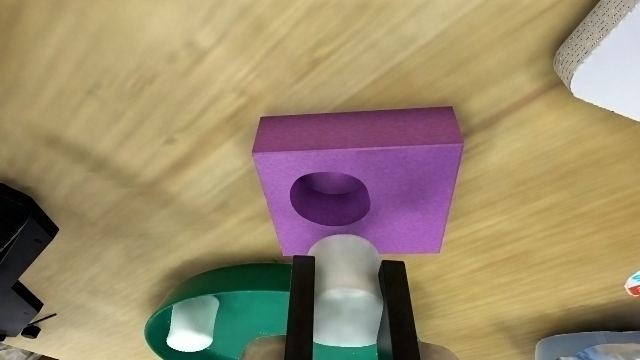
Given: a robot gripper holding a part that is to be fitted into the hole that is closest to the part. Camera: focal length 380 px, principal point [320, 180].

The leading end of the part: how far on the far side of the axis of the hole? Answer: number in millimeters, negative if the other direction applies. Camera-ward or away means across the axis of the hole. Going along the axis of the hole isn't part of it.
+16.5
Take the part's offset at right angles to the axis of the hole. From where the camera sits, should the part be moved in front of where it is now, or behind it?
in front
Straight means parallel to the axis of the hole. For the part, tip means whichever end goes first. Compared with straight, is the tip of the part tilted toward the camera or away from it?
The tip is tilted 15° away from the camera.
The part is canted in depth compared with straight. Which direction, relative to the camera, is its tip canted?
Away from the camera
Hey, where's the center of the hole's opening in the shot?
[329, 200]
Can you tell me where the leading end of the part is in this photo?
[343, 260]
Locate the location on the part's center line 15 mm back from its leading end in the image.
[344, 291]
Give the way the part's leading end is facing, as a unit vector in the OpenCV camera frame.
[0.02, -0.51, 0.86]
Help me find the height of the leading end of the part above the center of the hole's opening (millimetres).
15.5
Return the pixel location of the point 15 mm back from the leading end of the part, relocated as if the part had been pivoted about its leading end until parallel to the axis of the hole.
[342, 297]
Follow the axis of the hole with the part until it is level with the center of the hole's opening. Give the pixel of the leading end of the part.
[343, 227]
